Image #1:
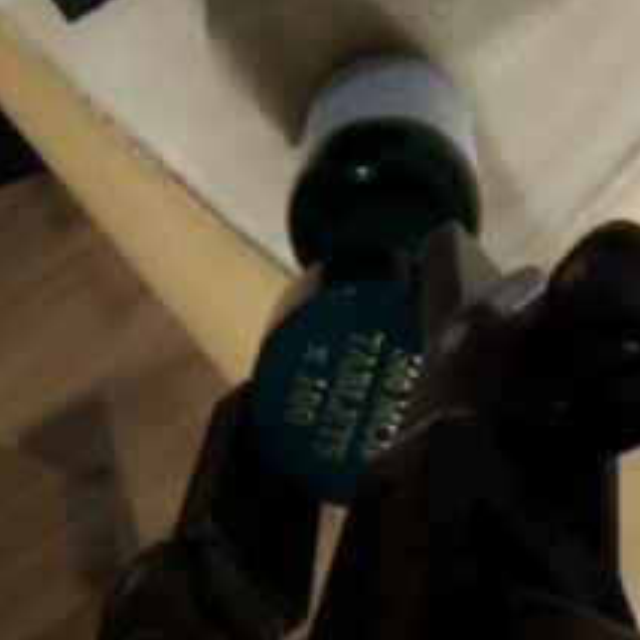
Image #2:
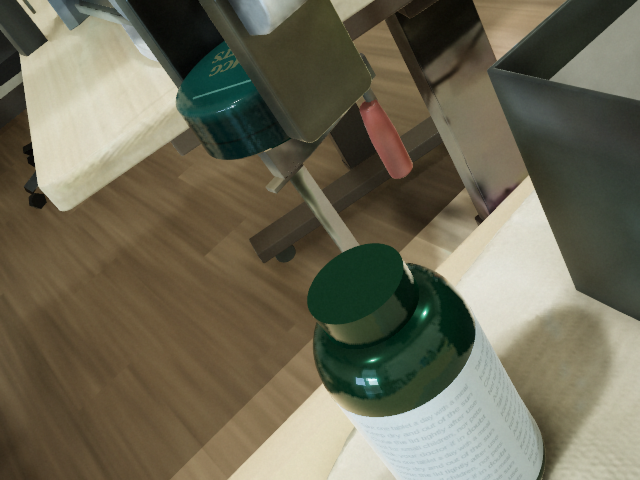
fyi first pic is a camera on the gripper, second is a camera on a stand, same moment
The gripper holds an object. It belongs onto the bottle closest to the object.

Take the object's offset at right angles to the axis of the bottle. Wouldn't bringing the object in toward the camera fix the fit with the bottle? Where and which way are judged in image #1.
No
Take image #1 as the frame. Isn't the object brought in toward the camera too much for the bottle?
Yes
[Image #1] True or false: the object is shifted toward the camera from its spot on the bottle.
True
